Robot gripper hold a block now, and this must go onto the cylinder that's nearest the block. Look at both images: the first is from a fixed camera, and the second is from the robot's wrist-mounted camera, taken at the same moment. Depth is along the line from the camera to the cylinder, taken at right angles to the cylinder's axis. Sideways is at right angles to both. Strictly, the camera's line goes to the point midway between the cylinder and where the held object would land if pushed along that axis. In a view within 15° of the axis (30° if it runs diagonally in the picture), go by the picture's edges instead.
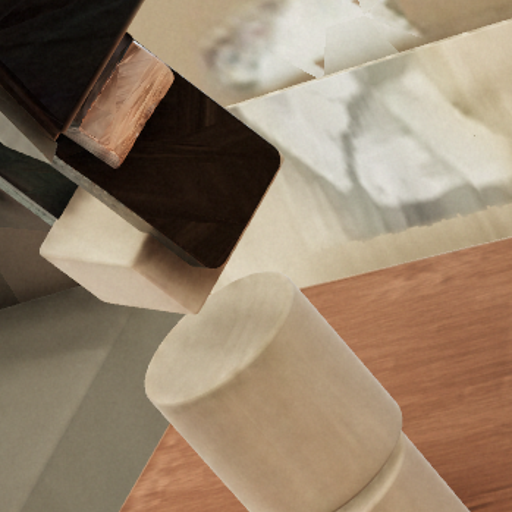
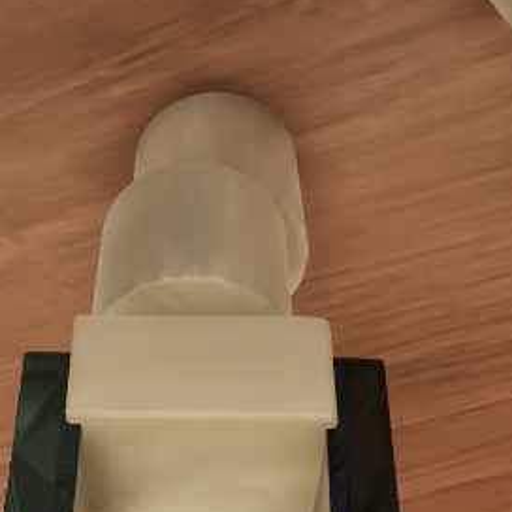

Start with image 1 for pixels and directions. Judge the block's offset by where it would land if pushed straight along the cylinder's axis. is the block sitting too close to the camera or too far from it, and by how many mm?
too far from the camera, 1.1 mm

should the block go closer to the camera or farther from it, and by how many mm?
closer to the camera, 1.1 mm

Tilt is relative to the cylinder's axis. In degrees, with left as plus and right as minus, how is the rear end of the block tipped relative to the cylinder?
+11°

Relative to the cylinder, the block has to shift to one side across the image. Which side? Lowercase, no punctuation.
left

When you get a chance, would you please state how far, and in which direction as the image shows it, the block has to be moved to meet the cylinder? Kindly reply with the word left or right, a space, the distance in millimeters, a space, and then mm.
left 8.3 mm

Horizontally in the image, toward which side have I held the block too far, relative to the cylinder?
The right.

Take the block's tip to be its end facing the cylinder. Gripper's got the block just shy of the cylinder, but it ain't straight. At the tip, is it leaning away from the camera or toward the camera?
Away

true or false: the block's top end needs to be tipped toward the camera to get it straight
false

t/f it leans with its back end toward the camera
true
